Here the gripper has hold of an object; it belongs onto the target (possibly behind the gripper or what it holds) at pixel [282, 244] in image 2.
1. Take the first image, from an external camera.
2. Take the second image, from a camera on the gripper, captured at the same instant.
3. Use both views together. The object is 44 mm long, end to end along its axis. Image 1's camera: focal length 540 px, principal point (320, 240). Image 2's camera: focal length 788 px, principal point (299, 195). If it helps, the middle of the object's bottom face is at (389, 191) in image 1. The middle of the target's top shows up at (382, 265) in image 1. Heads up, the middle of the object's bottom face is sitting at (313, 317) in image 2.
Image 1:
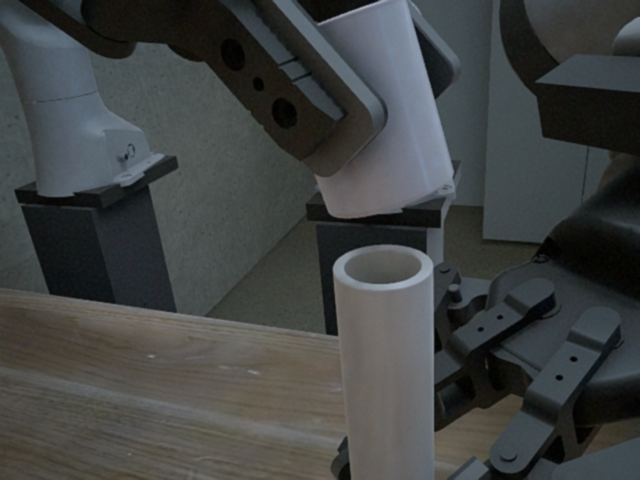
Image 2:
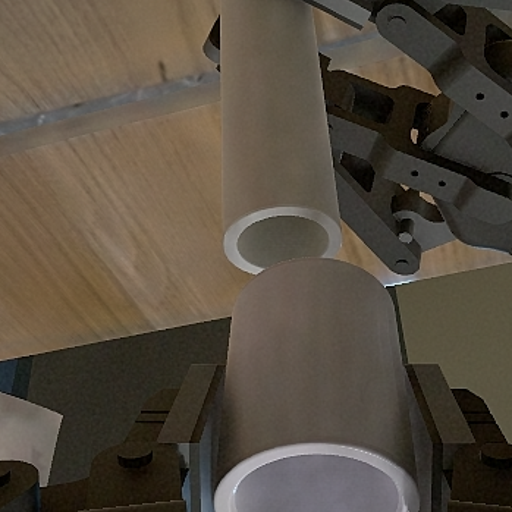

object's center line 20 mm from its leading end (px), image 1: (366, 118)
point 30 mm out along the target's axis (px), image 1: (378, 156)
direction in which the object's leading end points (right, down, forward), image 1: [0.33, 0.89, 0.30]
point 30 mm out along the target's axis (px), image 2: (291, 367)
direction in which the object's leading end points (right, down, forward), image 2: [0.00, -0.58, 0.81]
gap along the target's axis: 19 mm
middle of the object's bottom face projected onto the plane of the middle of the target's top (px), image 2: (306, 243)
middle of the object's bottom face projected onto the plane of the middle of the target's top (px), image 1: (391, 257)

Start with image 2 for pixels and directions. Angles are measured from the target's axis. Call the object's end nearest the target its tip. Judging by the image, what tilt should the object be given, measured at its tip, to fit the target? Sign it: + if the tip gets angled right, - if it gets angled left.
-3°

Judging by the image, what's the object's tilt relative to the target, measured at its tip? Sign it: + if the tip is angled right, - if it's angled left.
3°

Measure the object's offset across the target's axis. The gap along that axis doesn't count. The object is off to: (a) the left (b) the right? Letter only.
b

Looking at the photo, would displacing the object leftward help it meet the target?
Yes

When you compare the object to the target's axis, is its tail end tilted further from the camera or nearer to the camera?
nearer

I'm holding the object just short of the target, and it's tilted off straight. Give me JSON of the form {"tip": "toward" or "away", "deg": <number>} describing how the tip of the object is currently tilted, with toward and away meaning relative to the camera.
{"tip": "away", "deg": 15}

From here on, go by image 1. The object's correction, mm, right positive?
-3 mm

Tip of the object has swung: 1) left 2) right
2

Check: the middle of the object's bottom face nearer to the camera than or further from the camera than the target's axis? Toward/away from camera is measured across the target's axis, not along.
further

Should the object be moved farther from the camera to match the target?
No
